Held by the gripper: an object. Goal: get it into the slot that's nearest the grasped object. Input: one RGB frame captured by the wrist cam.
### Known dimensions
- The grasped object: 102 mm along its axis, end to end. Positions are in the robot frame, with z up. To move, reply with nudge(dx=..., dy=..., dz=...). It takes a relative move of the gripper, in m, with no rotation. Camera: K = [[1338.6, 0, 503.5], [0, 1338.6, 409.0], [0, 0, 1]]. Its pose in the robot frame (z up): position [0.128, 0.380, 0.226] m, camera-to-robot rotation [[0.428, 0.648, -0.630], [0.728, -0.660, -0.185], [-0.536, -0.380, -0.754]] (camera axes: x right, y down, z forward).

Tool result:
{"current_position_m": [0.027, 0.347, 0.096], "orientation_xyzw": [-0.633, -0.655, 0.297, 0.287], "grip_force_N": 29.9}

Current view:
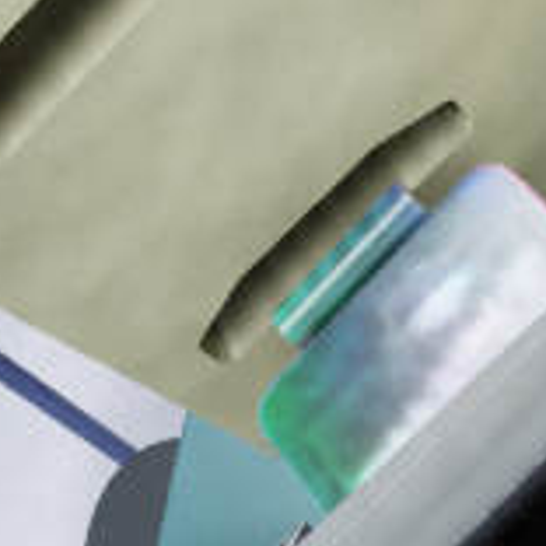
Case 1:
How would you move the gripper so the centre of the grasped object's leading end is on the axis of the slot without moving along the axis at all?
nudge(dx=0.000, dy=0.000, dz=0.000)
